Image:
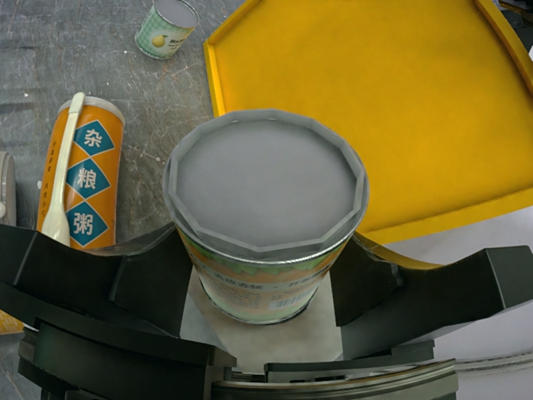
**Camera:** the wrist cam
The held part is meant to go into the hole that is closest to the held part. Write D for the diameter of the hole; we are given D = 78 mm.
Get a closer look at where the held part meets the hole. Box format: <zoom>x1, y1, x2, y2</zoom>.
<zoom>170, 100, 440, 370</zoom>
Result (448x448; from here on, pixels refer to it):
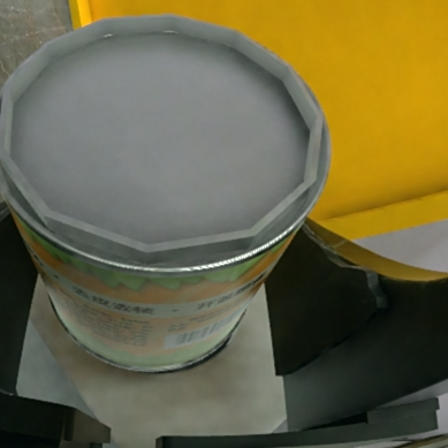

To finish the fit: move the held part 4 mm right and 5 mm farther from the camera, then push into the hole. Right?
Yes. It's already straight, so go ahead.

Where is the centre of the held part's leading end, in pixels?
(149, 270)

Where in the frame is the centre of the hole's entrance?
(159, 285)

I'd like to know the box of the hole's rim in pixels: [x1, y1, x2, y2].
[69, 210, 247, 373]

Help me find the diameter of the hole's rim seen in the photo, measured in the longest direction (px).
178

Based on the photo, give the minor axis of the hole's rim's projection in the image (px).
163

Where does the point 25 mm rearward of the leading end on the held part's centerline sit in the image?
(152, 238)

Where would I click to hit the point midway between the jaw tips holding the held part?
(154, 189)

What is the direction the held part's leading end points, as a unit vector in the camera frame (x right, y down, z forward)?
[-0.05, 0.62, 0.78]

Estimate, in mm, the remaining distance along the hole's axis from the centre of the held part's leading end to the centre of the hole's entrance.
26 mm

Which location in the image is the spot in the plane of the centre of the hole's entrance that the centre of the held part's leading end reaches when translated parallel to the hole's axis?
(147, 295)

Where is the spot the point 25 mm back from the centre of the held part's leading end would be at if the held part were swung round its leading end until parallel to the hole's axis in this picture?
(152, 238)
